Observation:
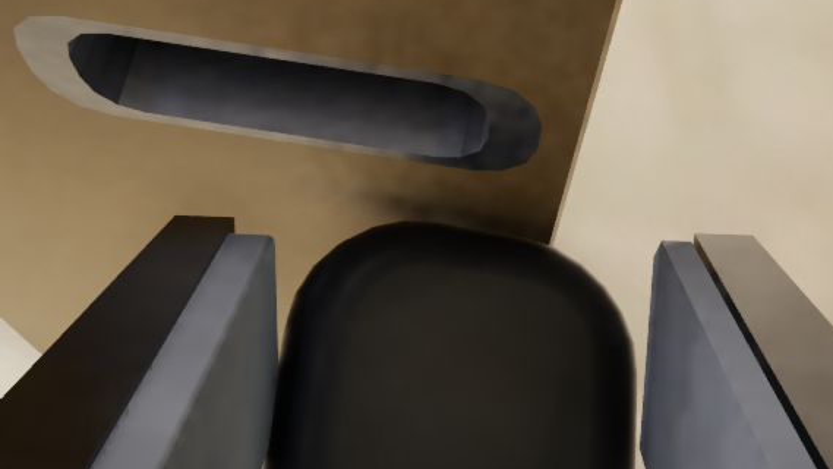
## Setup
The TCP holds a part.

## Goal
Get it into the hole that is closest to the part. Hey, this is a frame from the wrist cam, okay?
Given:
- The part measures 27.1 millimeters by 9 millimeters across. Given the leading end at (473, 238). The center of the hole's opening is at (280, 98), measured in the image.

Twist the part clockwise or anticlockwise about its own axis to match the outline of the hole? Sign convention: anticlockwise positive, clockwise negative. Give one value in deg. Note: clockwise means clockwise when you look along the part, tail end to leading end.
11
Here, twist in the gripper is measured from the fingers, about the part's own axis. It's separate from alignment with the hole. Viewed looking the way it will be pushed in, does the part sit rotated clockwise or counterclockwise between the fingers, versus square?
clockwise
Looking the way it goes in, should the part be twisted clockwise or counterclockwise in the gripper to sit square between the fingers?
It should be twisted counterclockwise in the gripper.
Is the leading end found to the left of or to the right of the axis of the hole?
right
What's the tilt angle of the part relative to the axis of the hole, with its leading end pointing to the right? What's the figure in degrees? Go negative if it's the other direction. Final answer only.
-3
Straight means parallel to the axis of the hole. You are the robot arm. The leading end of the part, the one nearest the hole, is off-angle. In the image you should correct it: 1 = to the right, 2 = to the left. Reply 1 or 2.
1
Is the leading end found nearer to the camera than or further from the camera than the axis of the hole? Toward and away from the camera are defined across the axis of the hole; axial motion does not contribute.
further
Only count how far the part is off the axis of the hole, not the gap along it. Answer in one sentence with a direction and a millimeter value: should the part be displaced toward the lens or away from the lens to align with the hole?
It should be displaced 14.8 mm toward the lens.
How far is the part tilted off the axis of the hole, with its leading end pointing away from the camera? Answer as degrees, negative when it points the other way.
1
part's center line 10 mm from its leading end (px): (461, 358)
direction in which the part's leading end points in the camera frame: [0.09, -0.91, 0.42]
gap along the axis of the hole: 0.6 mm
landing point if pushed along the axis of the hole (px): (474, 231)
